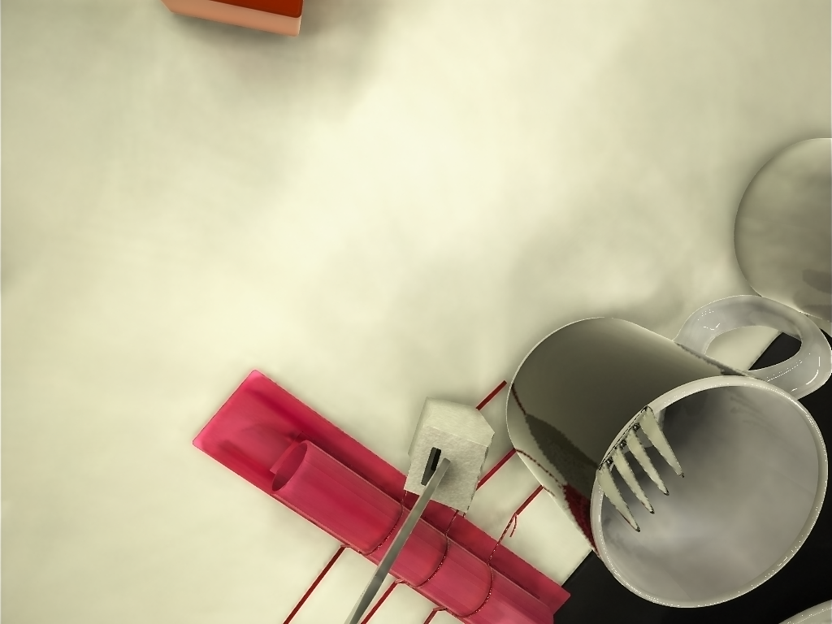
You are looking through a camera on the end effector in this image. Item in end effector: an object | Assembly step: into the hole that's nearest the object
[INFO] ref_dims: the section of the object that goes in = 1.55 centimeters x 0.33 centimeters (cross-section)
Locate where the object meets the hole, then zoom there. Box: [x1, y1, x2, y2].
[370, 420, 490, 540]
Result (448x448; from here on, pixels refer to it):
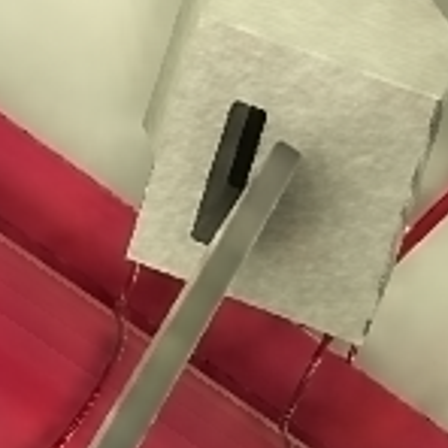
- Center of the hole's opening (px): (228, 175)
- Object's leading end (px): (259, 193)
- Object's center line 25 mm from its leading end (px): (218, 265)
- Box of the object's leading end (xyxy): [216, 138, 303, 249]
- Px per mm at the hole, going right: 9.1
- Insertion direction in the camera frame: [0.21, -0.07, 0.98]
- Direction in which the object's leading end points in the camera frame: [0.20, -0.06, 0.98]
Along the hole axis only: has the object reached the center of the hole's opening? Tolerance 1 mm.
Yes
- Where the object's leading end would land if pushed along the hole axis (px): (260, 192)
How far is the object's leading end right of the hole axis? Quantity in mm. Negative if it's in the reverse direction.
3.5
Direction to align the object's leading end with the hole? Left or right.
Left
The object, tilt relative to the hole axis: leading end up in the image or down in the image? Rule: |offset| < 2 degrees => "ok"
ok
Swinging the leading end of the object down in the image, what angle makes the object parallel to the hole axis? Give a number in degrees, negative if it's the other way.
-0.2
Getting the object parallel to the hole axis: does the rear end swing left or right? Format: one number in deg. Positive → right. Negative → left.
-0.7
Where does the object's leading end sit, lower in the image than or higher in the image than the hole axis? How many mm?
Lower, 1.7 mm
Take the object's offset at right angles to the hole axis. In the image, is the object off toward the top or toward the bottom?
Bottom
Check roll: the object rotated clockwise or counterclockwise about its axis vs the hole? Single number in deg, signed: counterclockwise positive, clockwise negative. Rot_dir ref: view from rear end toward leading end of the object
-15.0
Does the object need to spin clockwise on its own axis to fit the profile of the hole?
No
